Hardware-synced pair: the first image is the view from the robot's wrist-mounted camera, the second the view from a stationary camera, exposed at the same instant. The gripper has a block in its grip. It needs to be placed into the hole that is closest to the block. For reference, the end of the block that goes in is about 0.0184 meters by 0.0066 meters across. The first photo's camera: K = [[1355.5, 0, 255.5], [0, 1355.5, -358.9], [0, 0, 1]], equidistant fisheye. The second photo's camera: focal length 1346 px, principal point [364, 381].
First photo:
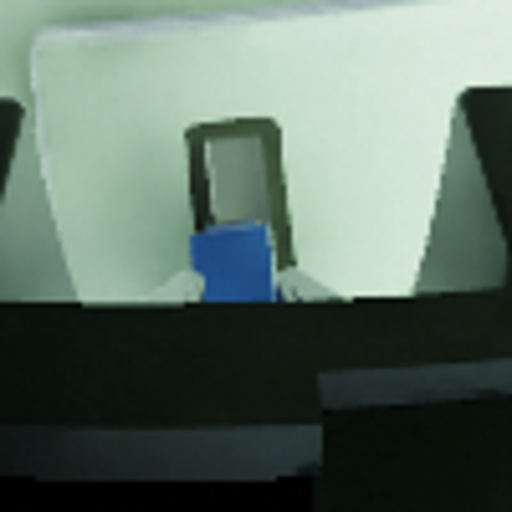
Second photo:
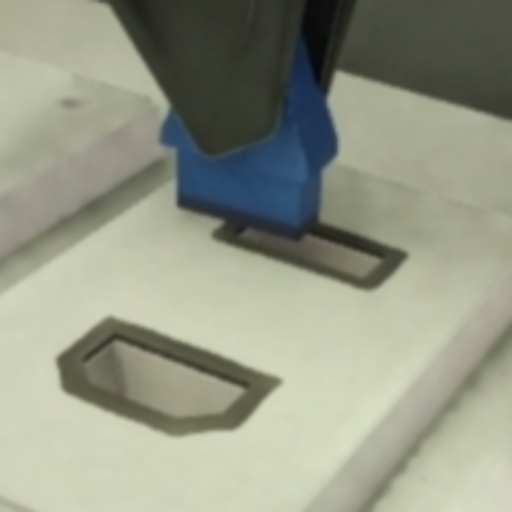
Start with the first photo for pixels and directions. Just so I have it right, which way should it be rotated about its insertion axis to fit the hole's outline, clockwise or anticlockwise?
Clockwise

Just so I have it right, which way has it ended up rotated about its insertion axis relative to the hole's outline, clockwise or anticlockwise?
Anticlockwise

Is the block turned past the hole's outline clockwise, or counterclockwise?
counterclockwise

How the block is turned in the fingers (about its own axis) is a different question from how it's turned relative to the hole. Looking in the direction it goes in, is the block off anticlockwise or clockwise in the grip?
anticlockwise

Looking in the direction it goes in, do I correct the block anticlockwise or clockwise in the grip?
clockwise

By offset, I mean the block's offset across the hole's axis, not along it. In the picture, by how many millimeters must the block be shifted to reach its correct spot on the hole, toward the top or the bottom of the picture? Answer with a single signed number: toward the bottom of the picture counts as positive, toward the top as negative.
-10.3 mm

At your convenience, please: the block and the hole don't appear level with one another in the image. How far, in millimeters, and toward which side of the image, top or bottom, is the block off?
Toward the bottom, 10.3 mm

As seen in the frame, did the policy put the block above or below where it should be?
Below
